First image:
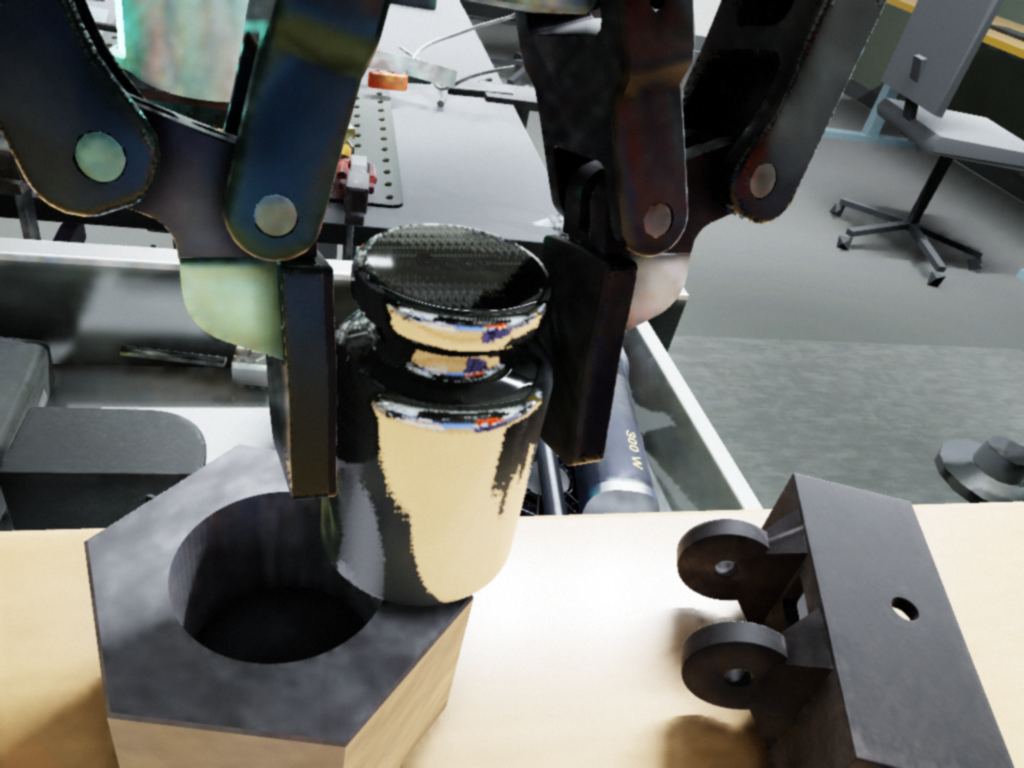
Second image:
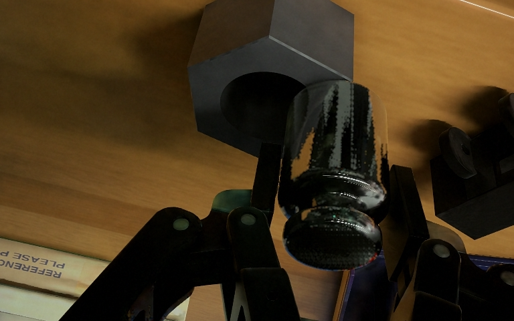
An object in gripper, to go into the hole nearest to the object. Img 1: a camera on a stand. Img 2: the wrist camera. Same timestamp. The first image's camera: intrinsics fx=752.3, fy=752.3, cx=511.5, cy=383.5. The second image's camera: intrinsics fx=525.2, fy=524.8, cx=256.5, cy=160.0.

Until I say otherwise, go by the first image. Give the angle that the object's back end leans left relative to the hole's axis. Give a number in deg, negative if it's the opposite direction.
1
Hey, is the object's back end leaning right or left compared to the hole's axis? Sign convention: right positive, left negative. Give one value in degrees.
-1
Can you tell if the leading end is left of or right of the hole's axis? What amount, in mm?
Right, 24.5 mm
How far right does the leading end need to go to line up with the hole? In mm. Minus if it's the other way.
-24.5
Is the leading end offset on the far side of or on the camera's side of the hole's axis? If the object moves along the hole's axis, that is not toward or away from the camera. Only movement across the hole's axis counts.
Far side
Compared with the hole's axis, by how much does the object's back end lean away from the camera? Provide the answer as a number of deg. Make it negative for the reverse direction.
1
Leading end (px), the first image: [417, 530]
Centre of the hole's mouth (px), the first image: [283, 568]
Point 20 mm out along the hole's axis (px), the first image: [284, 492]
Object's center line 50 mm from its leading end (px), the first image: [449, 317]
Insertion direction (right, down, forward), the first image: [-0.19, 0.78, 0.59]
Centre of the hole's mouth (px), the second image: [268, 108]
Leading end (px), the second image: [336, 115]
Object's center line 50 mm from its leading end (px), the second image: [332, 223]
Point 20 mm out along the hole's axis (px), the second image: [262, 147]
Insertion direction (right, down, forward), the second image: [0.12, -0.78, 0.61]
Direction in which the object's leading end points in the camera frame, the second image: [0.12, -0.77, 0.63]
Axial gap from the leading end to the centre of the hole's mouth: 0.6 mm
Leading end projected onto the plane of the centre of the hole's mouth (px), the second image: [336, 114]
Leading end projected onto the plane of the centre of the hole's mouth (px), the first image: [417, 532]
